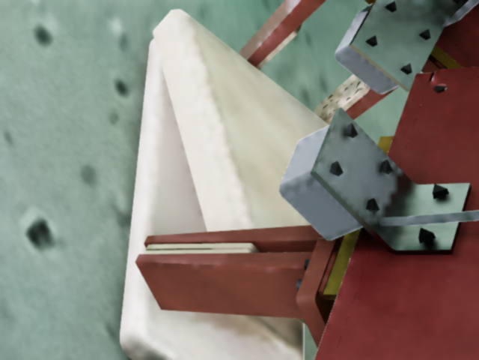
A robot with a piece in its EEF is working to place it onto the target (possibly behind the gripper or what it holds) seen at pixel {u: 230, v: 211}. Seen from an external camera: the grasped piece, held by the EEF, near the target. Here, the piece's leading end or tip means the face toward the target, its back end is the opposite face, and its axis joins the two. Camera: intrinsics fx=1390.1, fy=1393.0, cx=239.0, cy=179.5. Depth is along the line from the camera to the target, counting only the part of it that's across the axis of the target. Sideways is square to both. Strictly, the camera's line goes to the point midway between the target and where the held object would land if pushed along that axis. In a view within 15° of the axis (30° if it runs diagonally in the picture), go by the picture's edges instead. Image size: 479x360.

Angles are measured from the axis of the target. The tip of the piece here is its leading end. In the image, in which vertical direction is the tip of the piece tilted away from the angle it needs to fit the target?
Down

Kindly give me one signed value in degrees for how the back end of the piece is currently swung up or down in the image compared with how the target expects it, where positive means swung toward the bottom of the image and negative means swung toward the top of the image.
-4.3°

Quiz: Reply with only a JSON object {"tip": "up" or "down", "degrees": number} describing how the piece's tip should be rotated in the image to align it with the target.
{"tip": "up", "degrees": 4.3}

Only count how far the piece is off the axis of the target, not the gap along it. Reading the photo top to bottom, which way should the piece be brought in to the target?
Toward the top

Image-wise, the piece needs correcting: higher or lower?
Higher

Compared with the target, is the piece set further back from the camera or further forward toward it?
Further back

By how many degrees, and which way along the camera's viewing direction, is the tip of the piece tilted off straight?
6.9° toward the camera

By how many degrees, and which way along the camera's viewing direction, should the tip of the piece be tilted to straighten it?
6.9° away from the camera
